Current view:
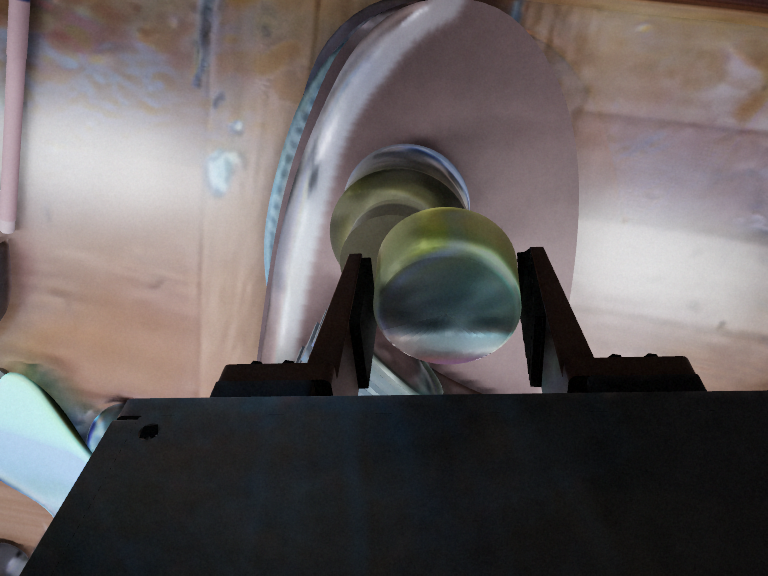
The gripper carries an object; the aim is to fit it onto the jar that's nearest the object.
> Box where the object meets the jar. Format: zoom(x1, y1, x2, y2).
zoom(250, 40, 640, 430)
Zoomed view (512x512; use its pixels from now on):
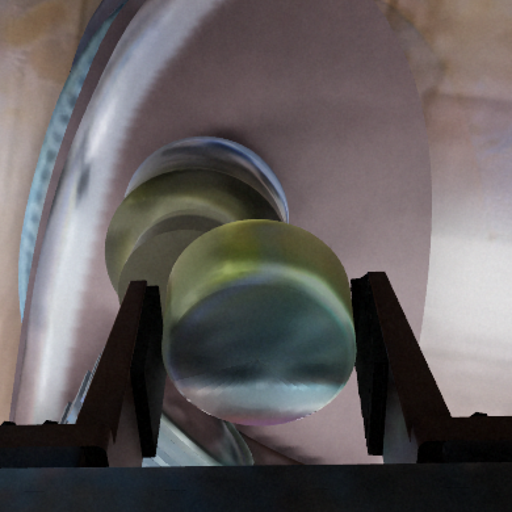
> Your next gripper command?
Swing the object's back end 14 deg toward the camera, pivoting on its leading end. Shift the object 18.2 mm left and 4.6 mm away from the camera. Then guide it straight on.
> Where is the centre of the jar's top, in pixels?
(188, 296)
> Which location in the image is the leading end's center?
(257, 301)
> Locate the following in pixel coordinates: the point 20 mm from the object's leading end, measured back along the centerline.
(258, 351)
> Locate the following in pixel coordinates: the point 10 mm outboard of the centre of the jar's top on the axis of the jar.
(185, 311)
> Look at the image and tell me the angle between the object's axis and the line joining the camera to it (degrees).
37 deg
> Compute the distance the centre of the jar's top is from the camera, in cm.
21.7 cm
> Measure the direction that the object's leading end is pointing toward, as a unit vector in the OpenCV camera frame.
[0.07, -0.62, 0.78]
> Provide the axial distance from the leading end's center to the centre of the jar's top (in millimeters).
9.7 mm
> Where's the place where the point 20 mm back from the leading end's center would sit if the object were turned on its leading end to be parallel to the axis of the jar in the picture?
(258, 334)
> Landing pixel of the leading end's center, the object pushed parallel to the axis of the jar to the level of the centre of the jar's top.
(257, 287)
